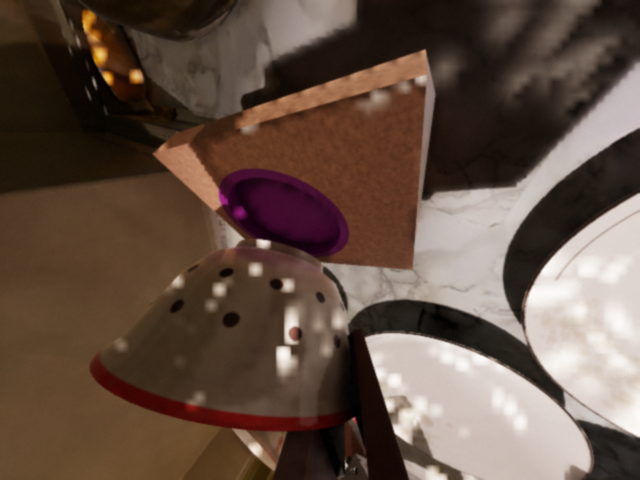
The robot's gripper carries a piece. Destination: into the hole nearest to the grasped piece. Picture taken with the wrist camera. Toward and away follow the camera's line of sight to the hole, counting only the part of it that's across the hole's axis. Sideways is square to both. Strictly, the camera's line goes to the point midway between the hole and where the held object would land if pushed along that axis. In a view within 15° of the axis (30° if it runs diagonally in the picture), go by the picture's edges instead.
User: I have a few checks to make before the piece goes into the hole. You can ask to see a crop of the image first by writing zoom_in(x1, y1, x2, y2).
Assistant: zoom_in(90, 50, 450, 410)
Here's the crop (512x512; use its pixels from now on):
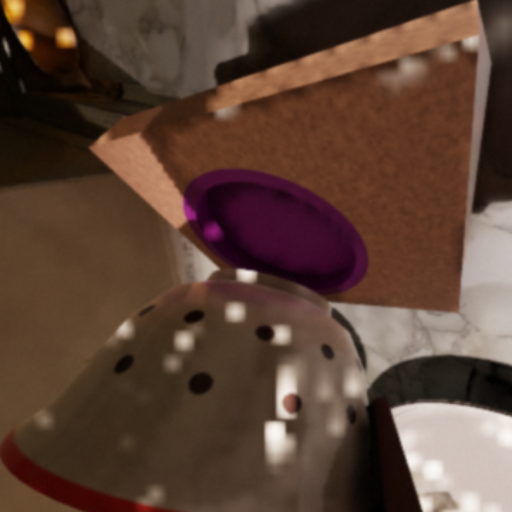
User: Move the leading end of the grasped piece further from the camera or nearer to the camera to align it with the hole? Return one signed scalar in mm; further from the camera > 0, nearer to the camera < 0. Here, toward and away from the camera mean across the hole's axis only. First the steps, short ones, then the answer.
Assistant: Leading end at (271, 296), hole at (275, 248)
Gap along the axis ≈ 21.2 mm
Pushed straight in, it lands at (287, 257)
Its miss has a component of 4.5 px further from the camera
Scale that way ≈ 1.07 px/mm
Offset = 4.5 / 1.07 = 4.2 mm
Final answer: -4.2
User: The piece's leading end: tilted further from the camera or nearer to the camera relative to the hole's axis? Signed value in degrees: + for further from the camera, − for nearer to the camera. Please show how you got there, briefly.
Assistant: If it were straight, the piece would be seen about 68° from end-on
It's seen about 75° from end-on
Its rear end leans 75 - 68 = 7° further from the camera, so its leading end points nearer to the camera
Final answer: -7
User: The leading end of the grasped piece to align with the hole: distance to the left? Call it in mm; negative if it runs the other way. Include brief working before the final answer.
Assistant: Leading end at (271, 296), hole at (275, 248)
Gap along the axis ≈ 21.2 mm
Pushed straight in, it lands at (287, 257)
Its miss has a component of 14.4 px to the right
Scale that way ≈ 2.14 px/mm
Offset = 14.4 / 2.14 = 6.7 mm
Final answer: +6.7
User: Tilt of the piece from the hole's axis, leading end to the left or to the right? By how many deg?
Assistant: left, 5°
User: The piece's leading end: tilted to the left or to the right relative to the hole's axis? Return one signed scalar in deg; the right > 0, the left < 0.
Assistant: -5
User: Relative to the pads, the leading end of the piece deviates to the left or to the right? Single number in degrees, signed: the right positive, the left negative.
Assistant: +23
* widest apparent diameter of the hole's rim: 171 px
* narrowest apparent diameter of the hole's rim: 89 px
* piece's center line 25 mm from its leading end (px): (254, 353)
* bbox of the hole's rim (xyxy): [195, 181, 355, 290]
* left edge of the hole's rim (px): (195, 213)
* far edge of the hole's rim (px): (263, 279)
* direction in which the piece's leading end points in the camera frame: [0.21, -0.89, 0.40]
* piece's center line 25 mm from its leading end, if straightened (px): (249, 350)
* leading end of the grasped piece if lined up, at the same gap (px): (258, 286)
